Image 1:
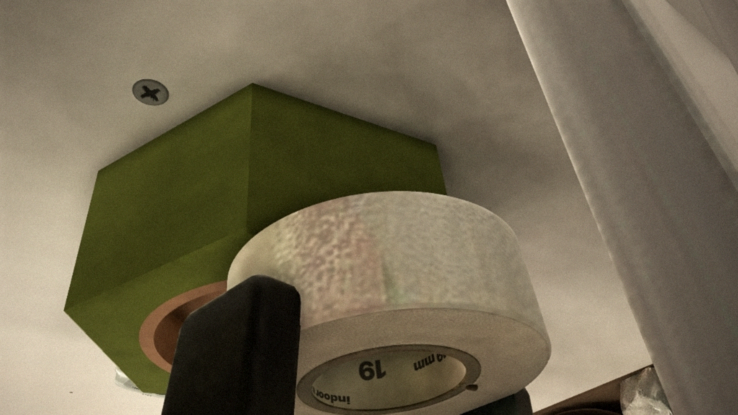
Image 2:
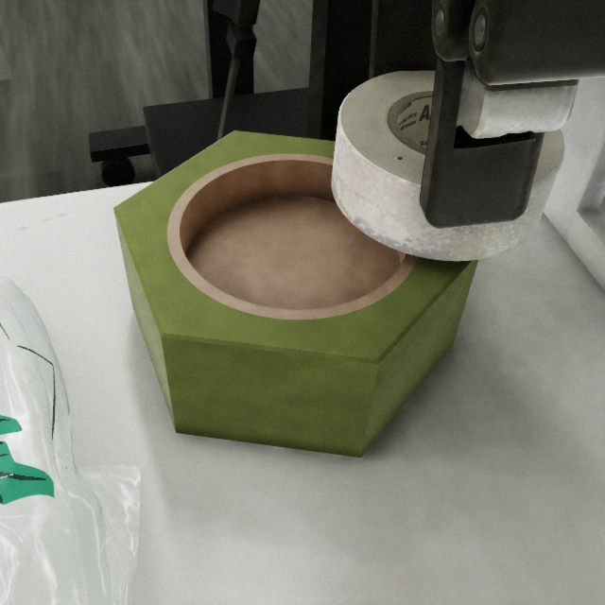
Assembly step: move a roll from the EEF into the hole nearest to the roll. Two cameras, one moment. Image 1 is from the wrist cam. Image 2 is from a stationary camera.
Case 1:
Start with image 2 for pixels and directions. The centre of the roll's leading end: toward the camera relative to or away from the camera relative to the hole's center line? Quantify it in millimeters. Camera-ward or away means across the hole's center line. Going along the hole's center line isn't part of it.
Away, 17.1 mm
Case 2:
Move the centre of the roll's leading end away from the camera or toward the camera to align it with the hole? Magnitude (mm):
Toward, 17.1 mm
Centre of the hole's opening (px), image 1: x=282, y=343
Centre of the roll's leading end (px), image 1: x=375, y=281
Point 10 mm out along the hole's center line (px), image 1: x=282, y=384
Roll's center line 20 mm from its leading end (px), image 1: x=389, y=384
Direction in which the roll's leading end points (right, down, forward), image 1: [-0.11, -0.79, 0.60]
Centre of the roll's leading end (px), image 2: x=435, y=190
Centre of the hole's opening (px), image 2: x=294, y=226
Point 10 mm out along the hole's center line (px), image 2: x=295, y=194
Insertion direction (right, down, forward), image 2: [-0.04, 0.69, 0.72]
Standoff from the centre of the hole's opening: 3.4 mm
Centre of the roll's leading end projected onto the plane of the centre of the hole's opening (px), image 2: x=432, y=201
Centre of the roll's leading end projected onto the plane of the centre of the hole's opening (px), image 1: x=374, y=265
